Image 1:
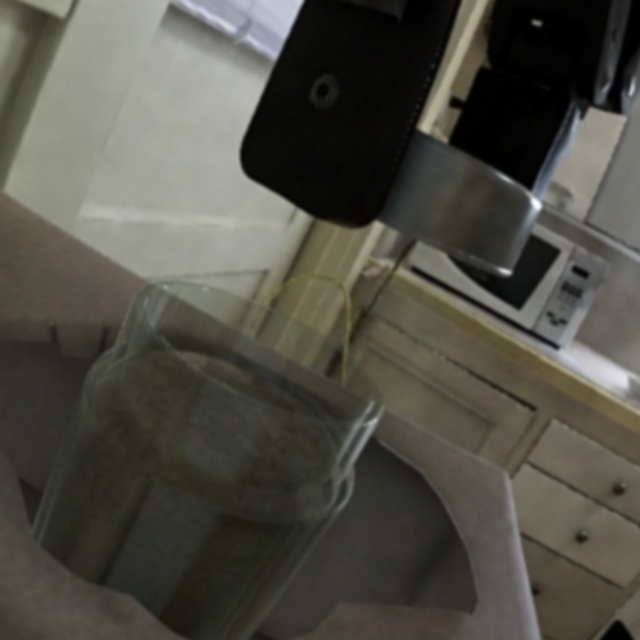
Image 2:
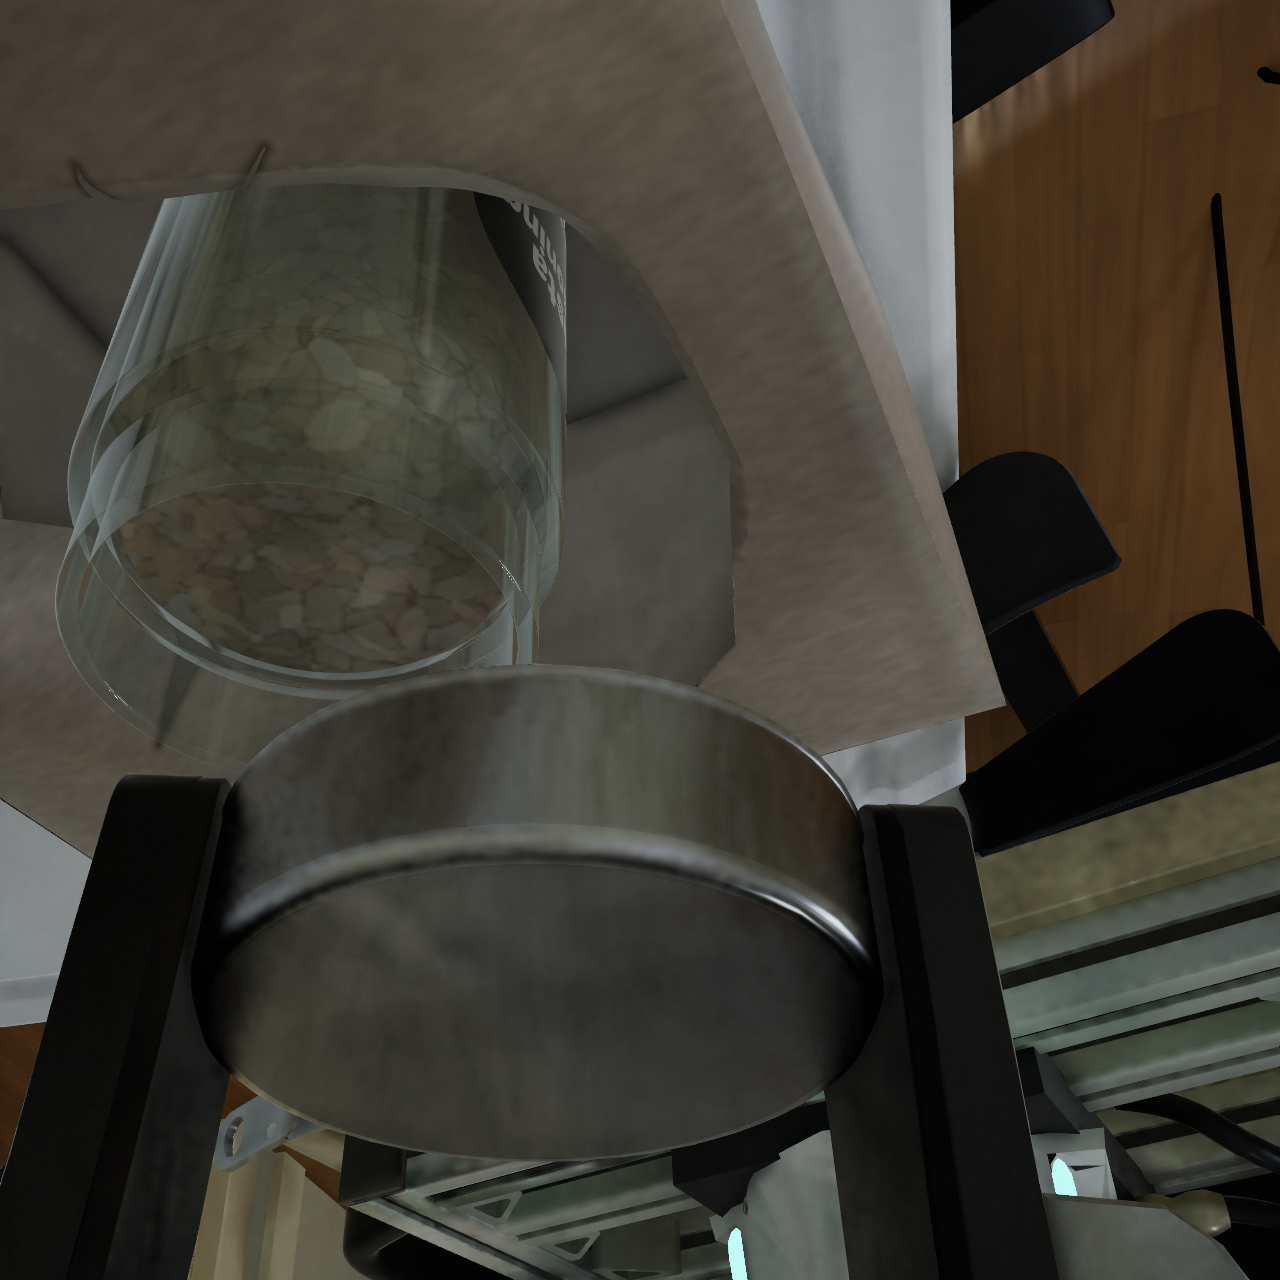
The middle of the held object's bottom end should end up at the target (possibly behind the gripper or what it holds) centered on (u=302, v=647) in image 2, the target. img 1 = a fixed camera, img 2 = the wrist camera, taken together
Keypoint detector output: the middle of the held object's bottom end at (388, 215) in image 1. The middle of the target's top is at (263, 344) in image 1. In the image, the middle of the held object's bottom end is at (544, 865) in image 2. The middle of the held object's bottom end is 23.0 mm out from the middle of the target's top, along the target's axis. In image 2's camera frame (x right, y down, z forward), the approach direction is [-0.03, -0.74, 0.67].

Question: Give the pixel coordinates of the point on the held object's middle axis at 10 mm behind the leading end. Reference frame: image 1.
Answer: (414, 160)

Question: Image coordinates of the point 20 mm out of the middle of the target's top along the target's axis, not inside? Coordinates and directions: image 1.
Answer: (324, 216)

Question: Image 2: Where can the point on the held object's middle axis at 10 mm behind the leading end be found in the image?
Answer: (541, 995)

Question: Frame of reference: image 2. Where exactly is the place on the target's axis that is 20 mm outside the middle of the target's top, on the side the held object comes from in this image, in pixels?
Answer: (267, 852)

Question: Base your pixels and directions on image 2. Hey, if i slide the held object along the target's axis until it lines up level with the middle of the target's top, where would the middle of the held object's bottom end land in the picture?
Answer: (547, 626)

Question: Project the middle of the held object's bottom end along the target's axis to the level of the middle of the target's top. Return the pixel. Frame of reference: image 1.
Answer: (329, 337)

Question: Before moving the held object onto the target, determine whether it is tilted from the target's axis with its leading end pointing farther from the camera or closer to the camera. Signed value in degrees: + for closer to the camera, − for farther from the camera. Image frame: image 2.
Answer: 1

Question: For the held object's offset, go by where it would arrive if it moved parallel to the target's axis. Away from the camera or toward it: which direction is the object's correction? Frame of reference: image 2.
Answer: Away from the camera.

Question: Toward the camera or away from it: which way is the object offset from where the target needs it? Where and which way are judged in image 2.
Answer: Toward

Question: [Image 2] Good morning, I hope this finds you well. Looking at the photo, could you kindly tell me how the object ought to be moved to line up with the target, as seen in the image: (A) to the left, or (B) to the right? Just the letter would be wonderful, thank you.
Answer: A

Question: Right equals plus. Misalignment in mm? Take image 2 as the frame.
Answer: 20 mm

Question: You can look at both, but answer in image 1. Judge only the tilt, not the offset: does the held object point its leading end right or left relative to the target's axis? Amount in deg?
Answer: 0 degrees

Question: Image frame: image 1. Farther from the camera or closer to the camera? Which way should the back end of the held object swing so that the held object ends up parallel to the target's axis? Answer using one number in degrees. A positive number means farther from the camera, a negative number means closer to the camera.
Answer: 1

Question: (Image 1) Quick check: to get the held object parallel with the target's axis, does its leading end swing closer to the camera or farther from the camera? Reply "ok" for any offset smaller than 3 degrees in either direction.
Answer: ok
